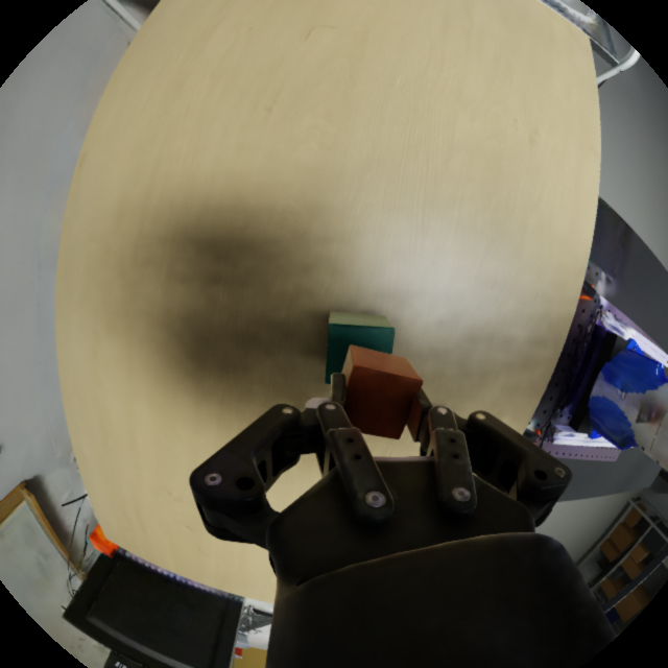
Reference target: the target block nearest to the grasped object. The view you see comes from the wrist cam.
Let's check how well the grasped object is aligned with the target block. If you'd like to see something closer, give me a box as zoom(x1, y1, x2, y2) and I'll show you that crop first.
zoom(320, 290, 460, 430)
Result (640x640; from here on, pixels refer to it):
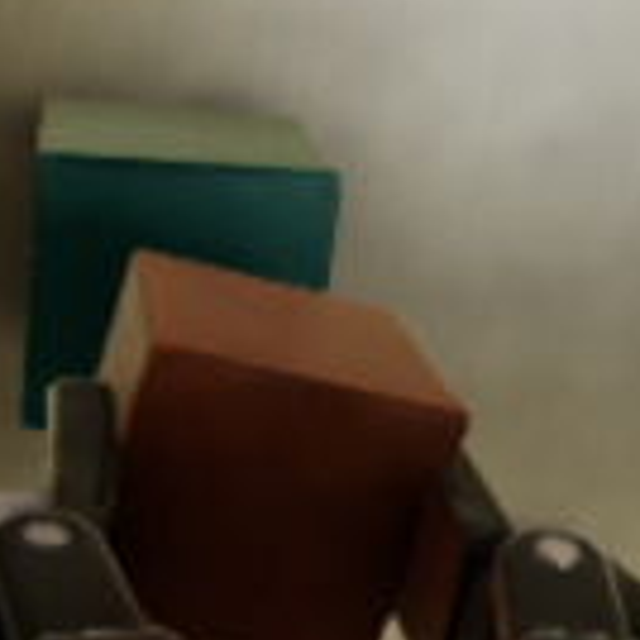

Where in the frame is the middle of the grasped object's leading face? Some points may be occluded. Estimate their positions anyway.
[228, 403]

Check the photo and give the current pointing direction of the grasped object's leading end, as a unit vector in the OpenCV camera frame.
[0.00, -0.24, 0.97]

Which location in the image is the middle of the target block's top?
[178, 306]

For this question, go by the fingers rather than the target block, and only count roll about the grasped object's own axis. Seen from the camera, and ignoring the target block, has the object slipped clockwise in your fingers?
Yes

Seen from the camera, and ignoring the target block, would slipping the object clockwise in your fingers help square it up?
No

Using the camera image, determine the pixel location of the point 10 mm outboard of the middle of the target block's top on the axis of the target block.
[183, 326]

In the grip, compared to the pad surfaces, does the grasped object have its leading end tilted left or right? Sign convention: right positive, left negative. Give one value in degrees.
-0.1

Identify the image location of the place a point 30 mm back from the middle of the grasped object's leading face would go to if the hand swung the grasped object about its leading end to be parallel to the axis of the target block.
[255, 498]

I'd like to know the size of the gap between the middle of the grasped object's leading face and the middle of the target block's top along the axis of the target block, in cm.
3.29 cm

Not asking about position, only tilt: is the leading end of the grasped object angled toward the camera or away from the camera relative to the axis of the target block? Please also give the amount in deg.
away, 0.6°

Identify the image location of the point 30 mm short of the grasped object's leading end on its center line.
[256, 495]

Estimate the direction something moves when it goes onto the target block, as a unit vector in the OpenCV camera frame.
[0.01, -0.25, 0.97]

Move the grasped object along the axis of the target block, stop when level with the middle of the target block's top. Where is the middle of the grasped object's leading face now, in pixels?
[206, 325]

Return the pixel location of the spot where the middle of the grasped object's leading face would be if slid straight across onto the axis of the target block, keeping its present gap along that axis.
[196, 381]

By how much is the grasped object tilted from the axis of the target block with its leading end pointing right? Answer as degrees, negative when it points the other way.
-0.5

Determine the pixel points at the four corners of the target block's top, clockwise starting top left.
[35, 151], [345, 172], [308, 447], [17, 431]

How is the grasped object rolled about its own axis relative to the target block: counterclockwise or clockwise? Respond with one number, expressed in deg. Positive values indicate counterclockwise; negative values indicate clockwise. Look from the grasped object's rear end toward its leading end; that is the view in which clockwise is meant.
-10.7

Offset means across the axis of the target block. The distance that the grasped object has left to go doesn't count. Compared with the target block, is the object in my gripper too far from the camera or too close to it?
It's too far from the camera.
